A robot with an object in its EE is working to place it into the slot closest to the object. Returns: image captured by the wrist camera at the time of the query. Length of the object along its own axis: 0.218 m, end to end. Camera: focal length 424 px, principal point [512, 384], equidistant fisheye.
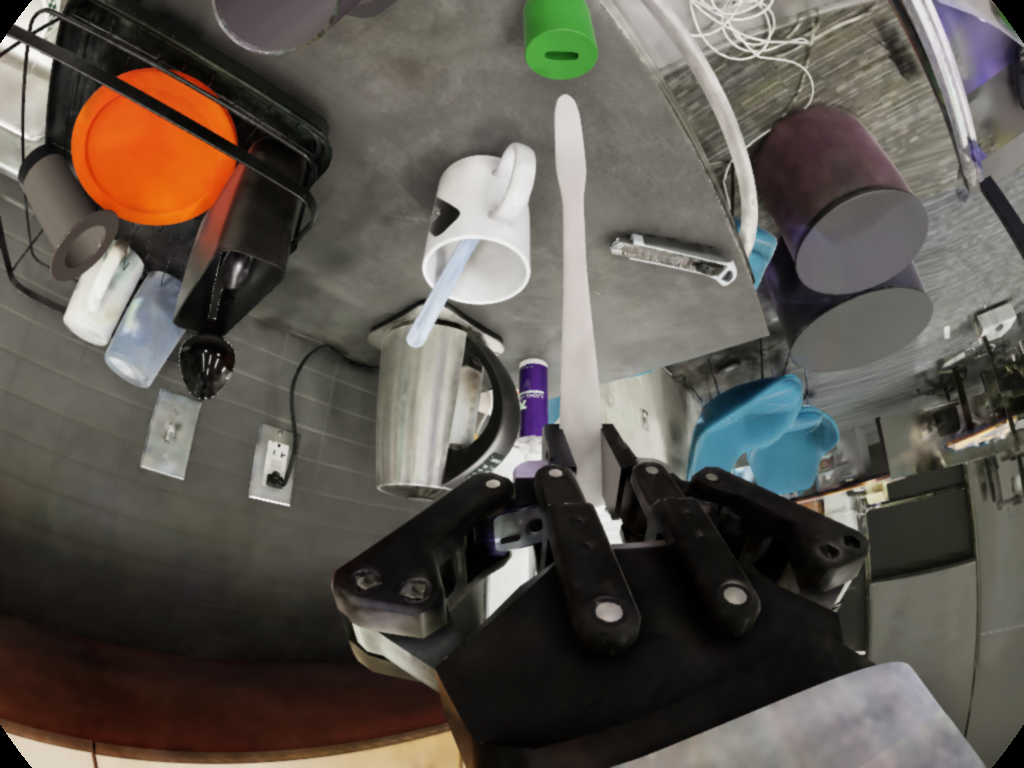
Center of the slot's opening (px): [561, 56]
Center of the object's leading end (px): [565, 95]
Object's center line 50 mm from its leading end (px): [570, 152]
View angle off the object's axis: 37 deg
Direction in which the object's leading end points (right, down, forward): [0.02, -0.97, 0.24]
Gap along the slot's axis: 32 mm

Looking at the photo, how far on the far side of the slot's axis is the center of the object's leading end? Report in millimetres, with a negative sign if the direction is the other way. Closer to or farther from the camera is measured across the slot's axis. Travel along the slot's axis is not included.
4

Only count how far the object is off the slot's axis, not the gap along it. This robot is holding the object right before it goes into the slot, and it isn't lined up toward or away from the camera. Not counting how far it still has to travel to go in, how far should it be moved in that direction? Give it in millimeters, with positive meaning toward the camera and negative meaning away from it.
+4 mm

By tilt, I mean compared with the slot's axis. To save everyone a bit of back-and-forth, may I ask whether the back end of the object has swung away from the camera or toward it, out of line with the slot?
Toward
